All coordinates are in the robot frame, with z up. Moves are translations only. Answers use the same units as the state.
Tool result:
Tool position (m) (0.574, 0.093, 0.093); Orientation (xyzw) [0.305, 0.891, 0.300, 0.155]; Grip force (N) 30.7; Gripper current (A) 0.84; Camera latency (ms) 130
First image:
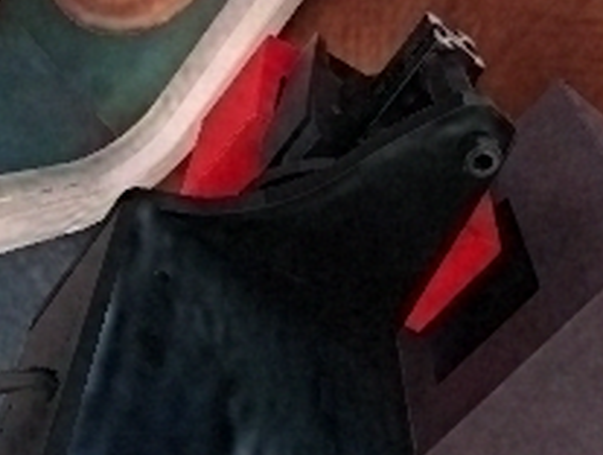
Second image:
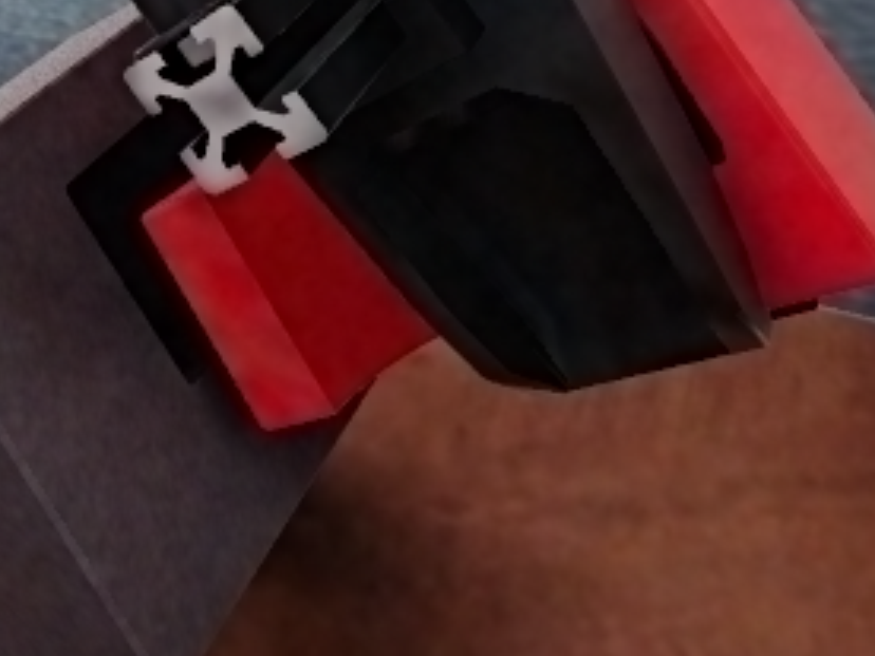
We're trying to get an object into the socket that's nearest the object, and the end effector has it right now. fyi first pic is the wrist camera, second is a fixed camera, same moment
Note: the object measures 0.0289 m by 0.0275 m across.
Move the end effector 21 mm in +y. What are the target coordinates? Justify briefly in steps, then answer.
Now at (0.574, 0.093, 0.093)
Move by (0.000, 0.021, 0.000)
x: 0.574 + 0.000 = 0.574
y: 0.093 + 0.021 = 0.114
z: 0.093 + 0.000 = 0.093
Answer: (0.574, 0.114, 0.093)
